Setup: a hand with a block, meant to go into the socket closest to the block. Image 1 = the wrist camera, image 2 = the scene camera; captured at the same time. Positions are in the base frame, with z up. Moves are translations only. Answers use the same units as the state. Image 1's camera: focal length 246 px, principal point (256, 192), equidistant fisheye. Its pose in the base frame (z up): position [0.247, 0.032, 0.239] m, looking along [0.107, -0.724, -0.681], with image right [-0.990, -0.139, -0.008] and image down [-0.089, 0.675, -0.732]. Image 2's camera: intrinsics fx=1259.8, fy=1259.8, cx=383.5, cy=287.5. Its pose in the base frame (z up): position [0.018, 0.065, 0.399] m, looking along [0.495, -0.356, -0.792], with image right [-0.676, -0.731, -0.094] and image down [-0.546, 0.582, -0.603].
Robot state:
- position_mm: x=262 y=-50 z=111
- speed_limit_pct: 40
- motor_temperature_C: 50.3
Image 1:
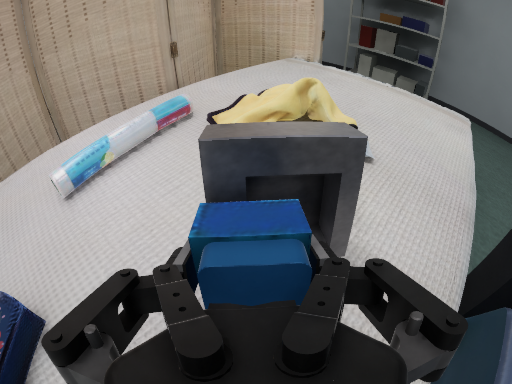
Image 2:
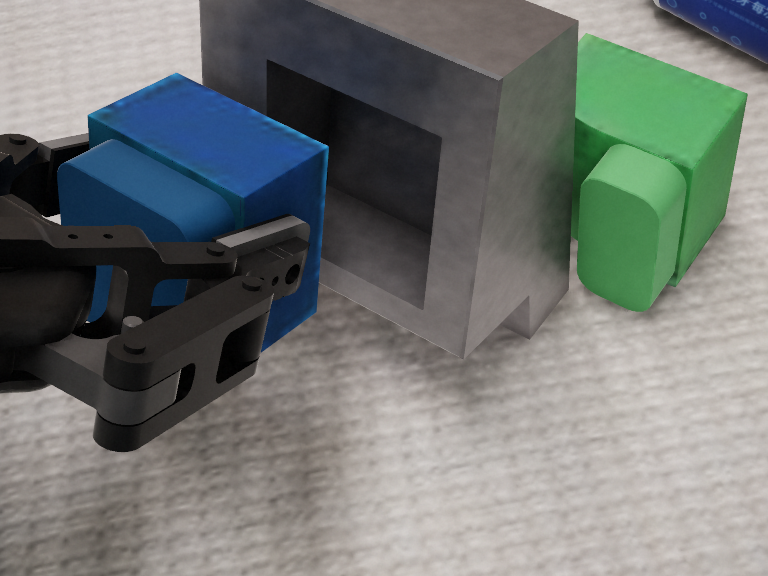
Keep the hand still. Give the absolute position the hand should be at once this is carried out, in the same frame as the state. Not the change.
x=262 y=-50 z=111

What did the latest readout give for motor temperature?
50.3 C
